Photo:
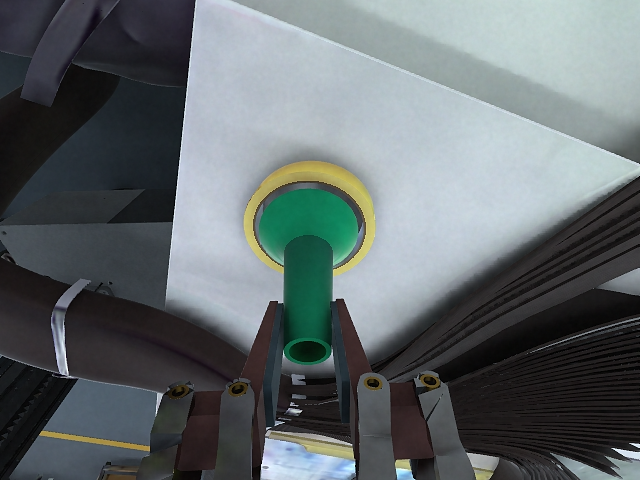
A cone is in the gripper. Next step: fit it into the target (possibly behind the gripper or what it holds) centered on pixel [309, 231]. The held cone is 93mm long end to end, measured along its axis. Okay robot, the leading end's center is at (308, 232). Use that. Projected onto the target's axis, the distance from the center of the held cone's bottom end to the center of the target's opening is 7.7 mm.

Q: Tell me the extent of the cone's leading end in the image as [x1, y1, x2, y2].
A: [259, 188, 357, 268]
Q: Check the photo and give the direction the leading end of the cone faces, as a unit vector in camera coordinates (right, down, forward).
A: [-0.02, -0.62, 0.79]
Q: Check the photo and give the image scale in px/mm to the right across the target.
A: 1.4
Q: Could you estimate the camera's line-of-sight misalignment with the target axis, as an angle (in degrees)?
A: 32°
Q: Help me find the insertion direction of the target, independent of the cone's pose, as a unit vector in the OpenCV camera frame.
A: [0.01, -0.55, 0.84]
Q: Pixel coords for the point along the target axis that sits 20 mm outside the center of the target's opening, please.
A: (308, 247)
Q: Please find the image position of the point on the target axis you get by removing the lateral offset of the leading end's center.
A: (309, 237)
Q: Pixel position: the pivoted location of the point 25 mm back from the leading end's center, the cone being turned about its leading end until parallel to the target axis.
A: (307, 252)
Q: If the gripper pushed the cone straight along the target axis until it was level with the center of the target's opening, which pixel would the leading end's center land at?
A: (309, 226)
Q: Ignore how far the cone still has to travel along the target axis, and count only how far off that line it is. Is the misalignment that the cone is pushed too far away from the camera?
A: No
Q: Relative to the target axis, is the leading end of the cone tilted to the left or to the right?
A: Left
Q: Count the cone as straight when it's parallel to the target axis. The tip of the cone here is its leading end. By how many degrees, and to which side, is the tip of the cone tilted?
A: 2° to the left
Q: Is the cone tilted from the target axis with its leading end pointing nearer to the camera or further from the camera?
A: Nearer
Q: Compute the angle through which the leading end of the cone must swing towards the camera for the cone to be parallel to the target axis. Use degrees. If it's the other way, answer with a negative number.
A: -5
